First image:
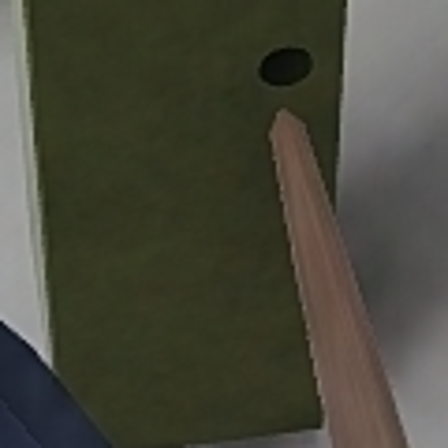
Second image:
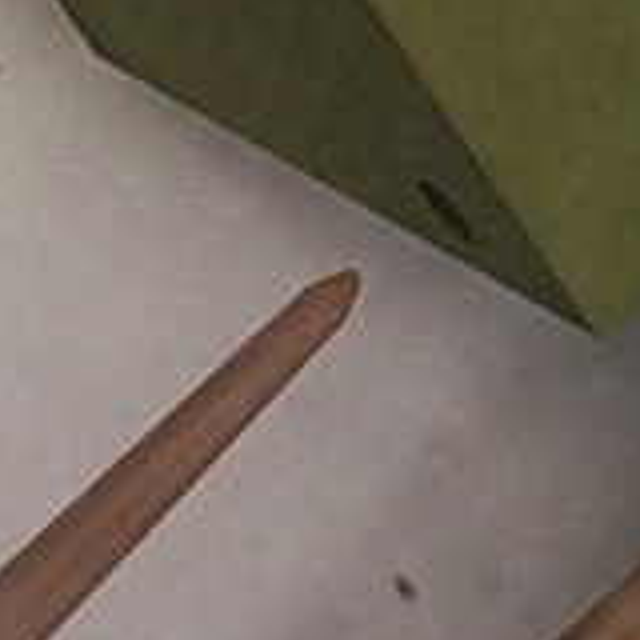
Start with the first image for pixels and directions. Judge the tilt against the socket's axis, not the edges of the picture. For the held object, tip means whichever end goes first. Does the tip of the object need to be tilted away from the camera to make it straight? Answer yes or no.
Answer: no
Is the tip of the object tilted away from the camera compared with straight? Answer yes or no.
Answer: yes
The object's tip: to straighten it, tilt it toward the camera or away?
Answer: Toward, by 12°.
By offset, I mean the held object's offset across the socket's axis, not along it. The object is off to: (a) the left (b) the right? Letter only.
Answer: a
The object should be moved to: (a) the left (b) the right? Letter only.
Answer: b
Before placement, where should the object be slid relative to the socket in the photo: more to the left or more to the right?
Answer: It should be slid more to the right.
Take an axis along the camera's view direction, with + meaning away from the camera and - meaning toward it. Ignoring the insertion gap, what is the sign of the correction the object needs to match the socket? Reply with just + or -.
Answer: +
